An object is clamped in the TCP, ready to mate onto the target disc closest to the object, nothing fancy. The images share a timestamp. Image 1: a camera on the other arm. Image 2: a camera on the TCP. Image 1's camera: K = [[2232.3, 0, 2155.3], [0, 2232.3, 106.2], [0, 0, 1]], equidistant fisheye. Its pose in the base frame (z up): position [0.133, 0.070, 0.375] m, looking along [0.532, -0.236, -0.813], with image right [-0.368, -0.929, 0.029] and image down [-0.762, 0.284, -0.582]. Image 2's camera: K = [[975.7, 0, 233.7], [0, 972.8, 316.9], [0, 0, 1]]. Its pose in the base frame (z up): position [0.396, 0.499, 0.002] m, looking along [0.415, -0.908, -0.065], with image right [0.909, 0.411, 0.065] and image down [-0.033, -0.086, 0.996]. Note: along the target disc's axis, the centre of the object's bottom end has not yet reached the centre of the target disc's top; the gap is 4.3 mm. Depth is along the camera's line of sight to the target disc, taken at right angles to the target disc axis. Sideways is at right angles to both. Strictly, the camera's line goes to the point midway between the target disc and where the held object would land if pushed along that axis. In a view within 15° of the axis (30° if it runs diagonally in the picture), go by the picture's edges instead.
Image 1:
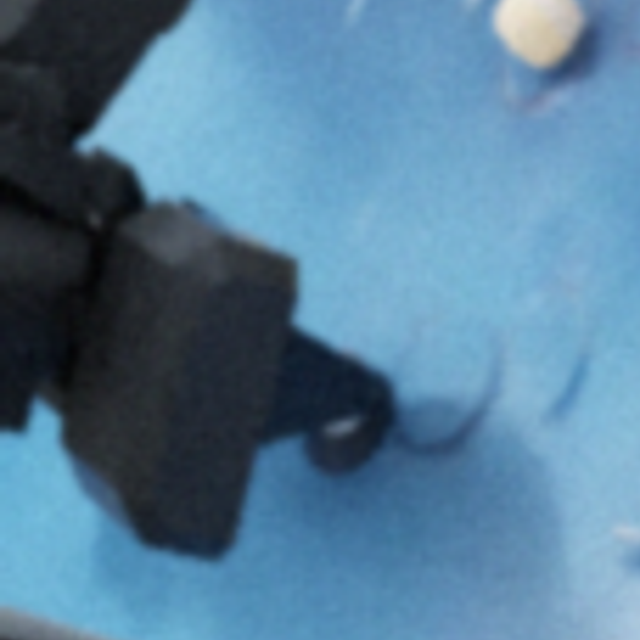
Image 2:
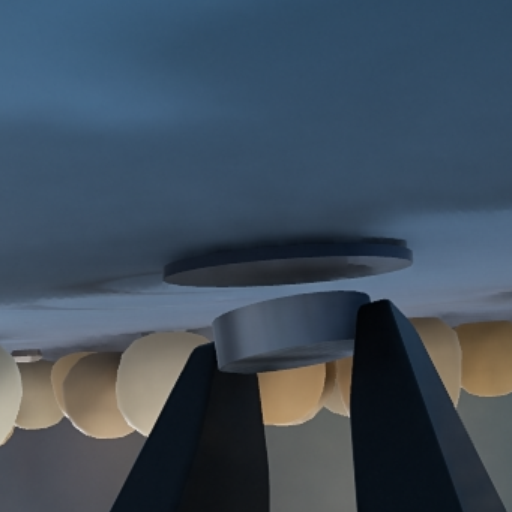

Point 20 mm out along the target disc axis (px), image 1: (300, 376)
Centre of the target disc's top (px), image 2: (287, 273)
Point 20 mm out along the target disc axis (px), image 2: (298, 439)
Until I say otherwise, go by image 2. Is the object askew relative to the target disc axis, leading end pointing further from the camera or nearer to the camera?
Further
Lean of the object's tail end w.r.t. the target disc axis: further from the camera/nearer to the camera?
Nearer
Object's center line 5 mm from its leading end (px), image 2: (297, 350)
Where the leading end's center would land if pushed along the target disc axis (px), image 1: (359, 405)
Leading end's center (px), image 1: (349, 396)
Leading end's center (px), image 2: (290, 311)
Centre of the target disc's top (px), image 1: (346, 418)
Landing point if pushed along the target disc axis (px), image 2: (288, 277)
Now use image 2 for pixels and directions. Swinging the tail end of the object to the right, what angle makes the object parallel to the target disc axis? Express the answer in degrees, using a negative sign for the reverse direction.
-6
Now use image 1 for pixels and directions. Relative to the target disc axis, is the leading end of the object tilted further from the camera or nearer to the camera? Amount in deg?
Nearer, 8°
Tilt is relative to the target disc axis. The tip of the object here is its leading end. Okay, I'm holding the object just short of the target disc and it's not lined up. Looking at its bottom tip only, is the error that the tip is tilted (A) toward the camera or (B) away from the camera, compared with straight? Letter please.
A
